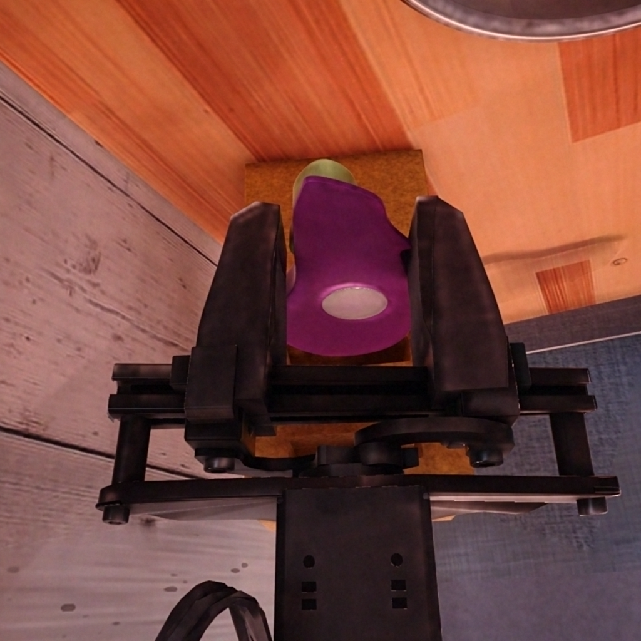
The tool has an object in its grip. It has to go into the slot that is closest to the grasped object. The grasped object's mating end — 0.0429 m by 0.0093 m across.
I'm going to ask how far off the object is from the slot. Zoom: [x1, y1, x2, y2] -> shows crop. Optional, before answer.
[160, 160, 480, 480]
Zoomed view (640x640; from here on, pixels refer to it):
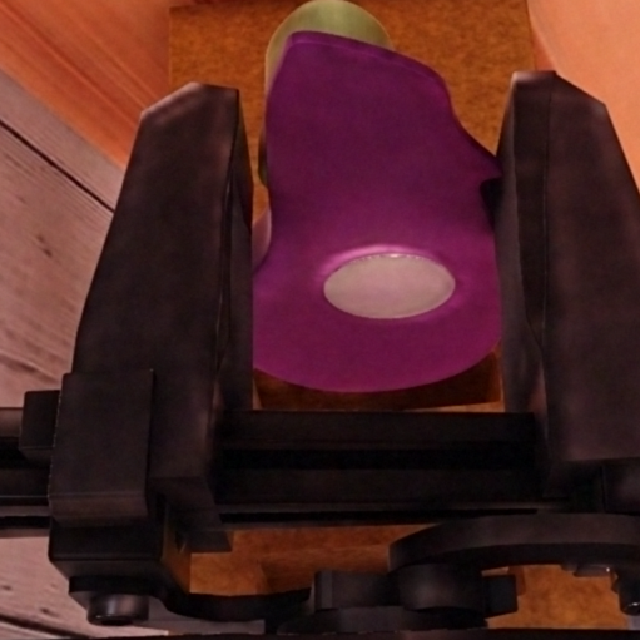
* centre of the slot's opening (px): x=374, y=384
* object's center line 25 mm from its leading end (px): x=361, y=300
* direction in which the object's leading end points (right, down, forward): [0.08, 0.44, 0.89]
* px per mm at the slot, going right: 5.7
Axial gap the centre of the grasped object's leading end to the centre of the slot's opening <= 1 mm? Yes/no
no
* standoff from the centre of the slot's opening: 12.7 mm
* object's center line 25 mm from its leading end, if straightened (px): x=364, y=302
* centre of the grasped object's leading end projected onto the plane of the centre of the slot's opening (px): x=370, y=397
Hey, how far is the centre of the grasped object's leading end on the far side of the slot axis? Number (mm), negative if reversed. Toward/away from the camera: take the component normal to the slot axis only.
-2.3
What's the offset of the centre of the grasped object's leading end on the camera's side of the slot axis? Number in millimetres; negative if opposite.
2.3
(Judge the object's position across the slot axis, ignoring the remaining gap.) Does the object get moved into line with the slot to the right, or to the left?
right
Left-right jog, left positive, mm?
-0.8 mm
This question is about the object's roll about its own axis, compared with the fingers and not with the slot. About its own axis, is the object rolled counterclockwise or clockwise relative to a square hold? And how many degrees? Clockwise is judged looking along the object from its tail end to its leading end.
0°
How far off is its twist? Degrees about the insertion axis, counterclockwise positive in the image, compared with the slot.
-2
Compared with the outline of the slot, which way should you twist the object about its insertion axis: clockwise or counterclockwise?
Twist it counterclockwise.
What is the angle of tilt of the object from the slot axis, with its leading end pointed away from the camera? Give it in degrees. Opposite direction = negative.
-1
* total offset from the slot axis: 2.4 mm
